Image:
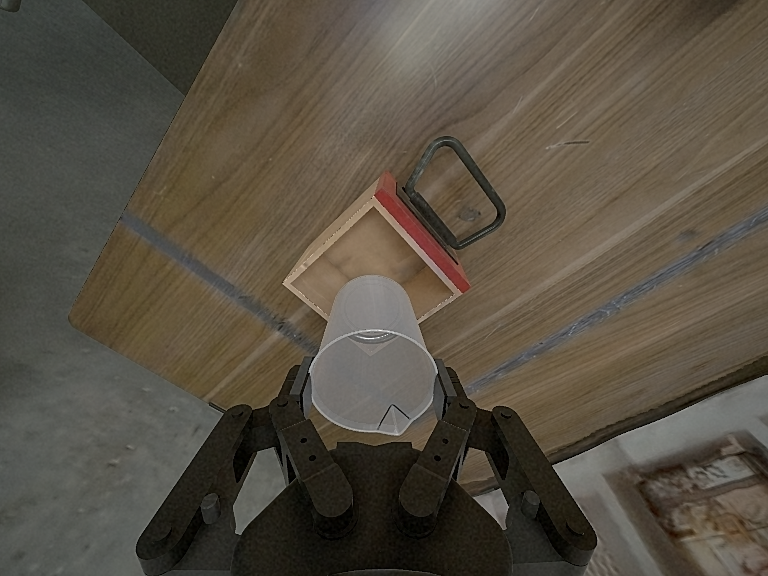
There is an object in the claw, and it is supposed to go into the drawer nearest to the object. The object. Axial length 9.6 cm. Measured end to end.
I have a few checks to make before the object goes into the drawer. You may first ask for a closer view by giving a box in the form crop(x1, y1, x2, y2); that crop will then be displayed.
crop(180, 140, 540, 500)
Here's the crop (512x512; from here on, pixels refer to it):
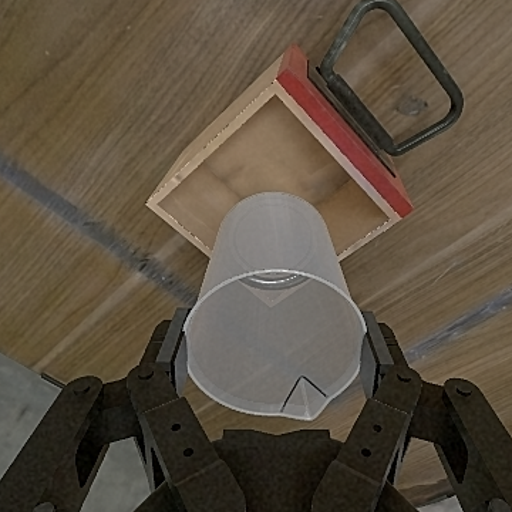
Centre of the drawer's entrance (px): (273, 212)
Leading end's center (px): (273, 239)
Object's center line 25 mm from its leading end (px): (273, 259)
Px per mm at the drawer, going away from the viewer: 1.4
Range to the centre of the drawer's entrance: 25.3 cm
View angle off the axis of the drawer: 30°
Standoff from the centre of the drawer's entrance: 7 mm
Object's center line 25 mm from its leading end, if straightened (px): (269, 263)
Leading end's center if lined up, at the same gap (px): (272, 217)
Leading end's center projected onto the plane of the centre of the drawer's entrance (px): (274, 232)
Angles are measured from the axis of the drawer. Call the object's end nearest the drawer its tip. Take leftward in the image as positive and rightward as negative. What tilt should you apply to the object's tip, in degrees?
-4°
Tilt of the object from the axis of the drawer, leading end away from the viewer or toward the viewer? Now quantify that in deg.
7° away
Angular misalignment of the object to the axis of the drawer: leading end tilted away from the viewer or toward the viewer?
Away
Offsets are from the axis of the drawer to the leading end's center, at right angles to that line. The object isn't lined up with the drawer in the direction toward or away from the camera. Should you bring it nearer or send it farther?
Nearer
